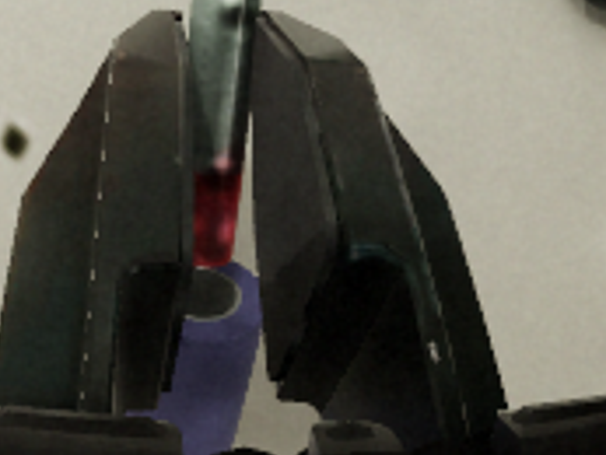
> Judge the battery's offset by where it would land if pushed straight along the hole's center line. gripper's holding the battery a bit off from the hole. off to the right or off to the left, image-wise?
to the left
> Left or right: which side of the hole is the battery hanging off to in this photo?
left
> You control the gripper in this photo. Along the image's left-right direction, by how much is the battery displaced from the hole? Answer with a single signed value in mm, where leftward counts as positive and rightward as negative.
+1.0 mm
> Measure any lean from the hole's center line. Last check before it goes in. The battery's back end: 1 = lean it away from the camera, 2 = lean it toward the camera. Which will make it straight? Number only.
2
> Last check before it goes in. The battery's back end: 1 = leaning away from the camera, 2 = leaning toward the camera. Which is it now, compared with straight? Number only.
1
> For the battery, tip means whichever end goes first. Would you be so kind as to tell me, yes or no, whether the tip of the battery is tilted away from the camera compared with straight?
No
